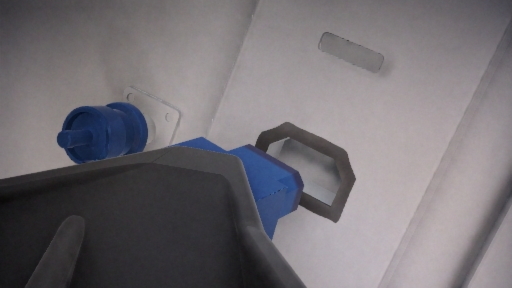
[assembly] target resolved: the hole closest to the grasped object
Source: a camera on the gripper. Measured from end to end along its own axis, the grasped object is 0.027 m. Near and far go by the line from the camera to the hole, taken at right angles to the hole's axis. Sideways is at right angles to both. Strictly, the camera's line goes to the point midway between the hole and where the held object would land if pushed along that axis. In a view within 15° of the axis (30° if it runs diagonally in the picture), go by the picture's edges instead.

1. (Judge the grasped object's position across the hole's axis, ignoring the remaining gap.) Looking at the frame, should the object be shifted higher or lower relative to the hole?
Lower

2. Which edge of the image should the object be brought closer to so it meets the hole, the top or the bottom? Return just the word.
bottom

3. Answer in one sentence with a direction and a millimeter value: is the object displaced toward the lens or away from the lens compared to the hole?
It is displaced 2 mm away from the lens.

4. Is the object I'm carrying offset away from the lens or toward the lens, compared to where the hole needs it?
It's offset away from the lens.

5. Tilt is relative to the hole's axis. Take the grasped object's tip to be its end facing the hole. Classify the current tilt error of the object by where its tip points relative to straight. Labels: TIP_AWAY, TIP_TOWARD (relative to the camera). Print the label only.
TIP_TOWARD

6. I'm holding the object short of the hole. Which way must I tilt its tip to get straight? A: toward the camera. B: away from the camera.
B
